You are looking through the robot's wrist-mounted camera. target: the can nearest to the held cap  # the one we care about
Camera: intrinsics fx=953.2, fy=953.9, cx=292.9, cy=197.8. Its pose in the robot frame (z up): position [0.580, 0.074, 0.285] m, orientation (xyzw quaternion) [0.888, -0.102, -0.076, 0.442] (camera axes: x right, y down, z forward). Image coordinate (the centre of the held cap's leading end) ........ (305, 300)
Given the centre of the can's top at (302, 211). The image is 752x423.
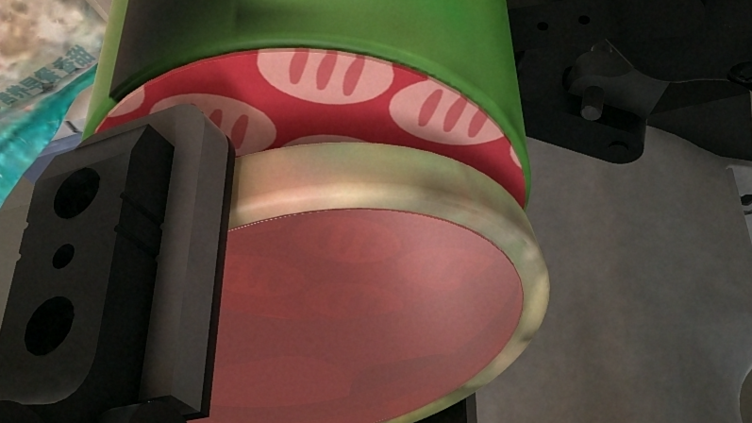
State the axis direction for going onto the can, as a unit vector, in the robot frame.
[0.00, 0.00, -1.00]

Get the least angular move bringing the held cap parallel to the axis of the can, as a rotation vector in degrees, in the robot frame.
[0, -11, 0]

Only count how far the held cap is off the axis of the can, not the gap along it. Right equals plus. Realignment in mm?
-1.0 mm

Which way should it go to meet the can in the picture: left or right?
Left

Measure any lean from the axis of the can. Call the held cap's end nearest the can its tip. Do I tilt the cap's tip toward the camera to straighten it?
Yes.

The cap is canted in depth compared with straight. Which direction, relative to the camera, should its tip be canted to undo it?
Toward the camera

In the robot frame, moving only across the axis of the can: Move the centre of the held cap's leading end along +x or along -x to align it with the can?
+x

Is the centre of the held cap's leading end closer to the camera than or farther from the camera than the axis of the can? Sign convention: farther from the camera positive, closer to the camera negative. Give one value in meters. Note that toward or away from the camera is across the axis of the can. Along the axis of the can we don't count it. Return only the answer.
0.0097

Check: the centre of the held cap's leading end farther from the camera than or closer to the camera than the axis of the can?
farther

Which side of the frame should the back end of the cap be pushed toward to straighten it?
Left

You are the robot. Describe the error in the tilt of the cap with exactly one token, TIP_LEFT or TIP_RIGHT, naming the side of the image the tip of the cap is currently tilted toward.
TIP_LEFT
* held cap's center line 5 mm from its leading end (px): (310, 328)
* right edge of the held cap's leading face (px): (530, 275)
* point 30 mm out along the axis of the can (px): (293, 396)
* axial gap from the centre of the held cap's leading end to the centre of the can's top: 0.0096 m
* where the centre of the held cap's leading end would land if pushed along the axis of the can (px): (307, 247)
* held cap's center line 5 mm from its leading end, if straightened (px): (303, 329)
